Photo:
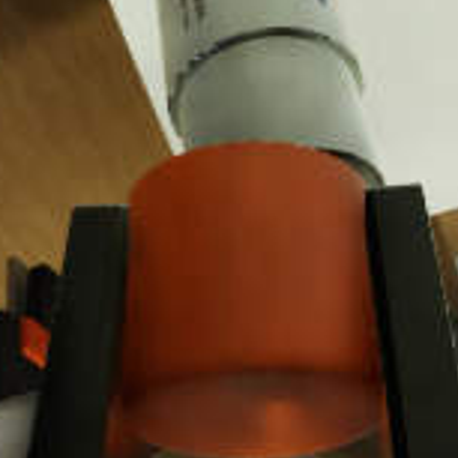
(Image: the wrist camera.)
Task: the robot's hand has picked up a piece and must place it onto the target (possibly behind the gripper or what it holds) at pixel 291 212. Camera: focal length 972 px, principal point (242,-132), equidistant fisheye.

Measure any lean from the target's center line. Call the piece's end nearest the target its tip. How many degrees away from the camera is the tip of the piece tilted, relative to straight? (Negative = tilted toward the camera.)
-4°

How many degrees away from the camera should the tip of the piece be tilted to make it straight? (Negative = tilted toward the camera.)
4°

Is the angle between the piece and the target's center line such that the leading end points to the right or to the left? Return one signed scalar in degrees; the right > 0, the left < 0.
7

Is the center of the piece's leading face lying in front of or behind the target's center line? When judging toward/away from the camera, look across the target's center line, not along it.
in front
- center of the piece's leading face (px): (249,212)
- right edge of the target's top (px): (387,191)
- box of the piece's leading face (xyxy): [126, 138, 371, 272]
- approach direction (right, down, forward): [-0.13, -0.53, 0.84]
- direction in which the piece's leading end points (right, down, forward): [-0.03, -0.59, 0.80]
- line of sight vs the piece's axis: 57°
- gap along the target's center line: 5.3 mm
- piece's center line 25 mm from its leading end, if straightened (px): (286,409)
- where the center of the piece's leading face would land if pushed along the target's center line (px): (243,177)
